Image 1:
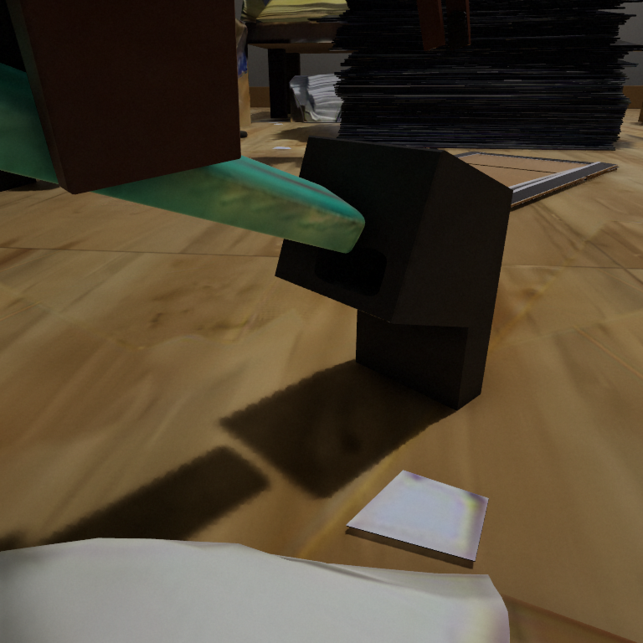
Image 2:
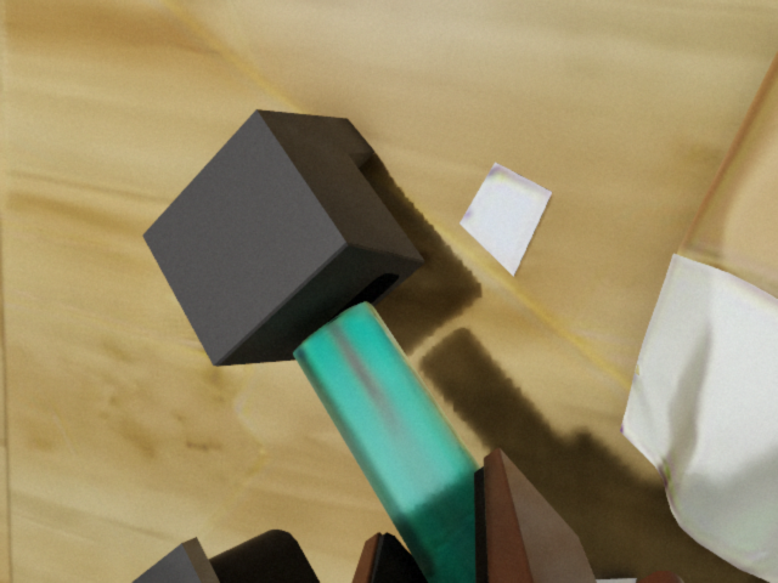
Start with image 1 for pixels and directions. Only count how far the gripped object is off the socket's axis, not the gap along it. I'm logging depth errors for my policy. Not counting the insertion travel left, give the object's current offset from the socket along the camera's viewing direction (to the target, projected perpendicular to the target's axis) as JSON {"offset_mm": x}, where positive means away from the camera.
{"offset_mm": 5.6}
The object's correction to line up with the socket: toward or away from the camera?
Toward
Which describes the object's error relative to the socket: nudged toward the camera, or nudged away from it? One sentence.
It's nudged away from the camera.
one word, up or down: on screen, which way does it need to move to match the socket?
down
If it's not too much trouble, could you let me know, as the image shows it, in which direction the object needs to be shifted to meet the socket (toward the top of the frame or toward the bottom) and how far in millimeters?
Toward the bottom of the frame, 10.8 mm
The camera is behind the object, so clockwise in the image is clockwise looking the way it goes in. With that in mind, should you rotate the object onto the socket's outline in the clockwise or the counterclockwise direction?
Rotate it in the counterclockwise direction.
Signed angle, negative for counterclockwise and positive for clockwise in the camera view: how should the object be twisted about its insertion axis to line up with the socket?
-17°
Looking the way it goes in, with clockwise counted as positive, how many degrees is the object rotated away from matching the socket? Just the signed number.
+17
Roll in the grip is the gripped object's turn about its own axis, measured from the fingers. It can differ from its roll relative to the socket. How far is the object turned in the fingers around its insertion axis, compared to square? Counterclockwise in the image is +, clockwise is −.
-12°
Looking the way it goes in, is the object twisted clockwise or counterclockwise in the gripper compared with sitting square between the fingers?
It's twisted clockwise in the gripper.
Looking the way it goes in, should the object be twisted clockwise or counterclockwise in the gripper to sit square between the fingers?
It should be twisted counterclockwise in the gripper.
